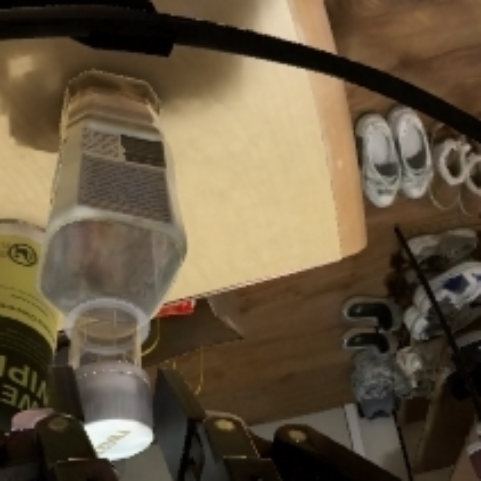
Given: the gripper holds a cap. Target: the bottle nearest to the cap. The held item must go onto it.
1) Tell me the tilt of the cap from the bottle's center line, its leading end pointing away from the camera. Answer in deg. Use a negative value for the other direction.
-2
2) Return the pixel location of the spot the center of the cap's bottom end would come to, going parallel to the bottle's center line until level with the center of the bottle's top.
(105, 369)
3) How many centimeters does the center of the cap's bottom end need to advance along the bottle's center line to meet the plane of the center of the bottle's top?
0.77 cm
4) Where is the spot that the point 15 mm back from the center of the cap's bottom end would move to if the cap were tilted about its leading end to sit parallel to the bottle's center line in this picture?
(102, 423)
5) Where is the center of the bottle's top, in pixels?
(105, 370)
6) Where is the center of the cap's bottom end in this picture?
(104, 387)
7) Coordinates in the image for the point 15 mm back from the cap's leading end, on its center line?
(108, 424)
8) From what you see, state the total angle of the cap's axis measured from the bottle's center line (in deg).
8
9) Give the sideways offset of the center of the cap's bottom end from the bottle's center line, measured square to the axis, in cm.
0.03
